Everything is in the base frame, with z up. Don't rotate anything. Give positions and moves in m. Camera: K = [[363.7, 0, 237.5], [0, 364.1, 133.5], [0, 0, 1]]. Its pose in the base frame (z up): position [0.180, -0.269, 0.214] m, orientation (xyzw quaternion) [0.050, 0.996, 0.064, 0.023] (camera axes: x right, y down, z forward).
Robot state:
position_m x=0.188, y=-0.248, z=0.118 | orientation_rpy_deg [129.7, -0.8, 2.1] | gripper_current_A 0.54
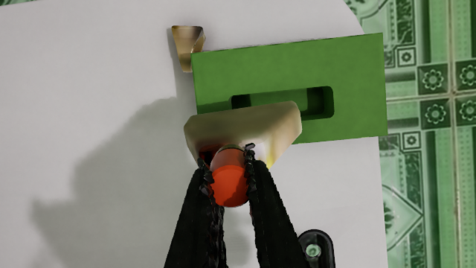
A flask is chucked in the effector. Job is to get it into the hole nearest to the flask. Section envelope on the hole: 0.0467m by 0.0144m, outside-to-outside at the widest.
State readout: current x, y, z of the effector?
x=0.188, y=-0.248, z=0.118

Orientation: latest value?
[129.7, -0.8, 2.1]
